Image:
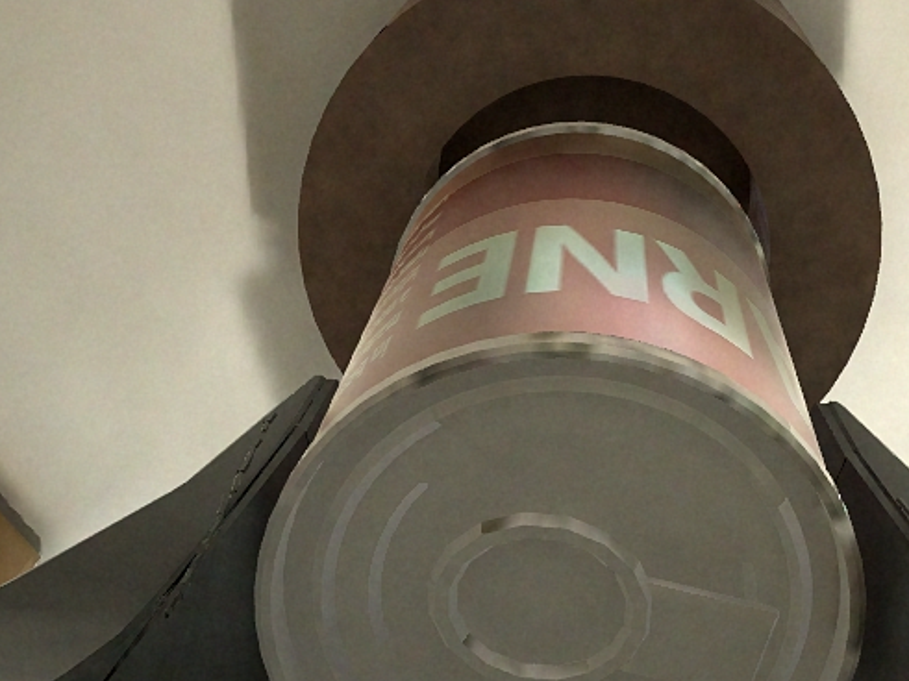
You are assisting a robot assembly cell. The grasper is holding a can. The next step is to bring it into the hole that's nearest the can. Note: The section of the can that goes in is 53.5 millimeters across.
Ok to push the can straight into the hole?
Yes. It's lined up and straight, so slide it straight in.
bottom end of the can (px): x=581, y=310
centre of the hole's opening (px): x=590, y=255
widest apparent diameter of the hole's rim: 359 px
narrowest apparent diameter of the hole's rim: 339 px
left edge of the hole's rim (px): x=410, y=242
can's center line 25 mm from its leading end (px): x=577, y=379
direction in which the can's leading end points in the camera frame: [-0.02, -0.41, 0.91]
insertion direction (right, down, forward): [-0.01, -0.43, 0.90]
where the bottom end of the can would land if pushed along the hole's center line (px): x=585, y=249
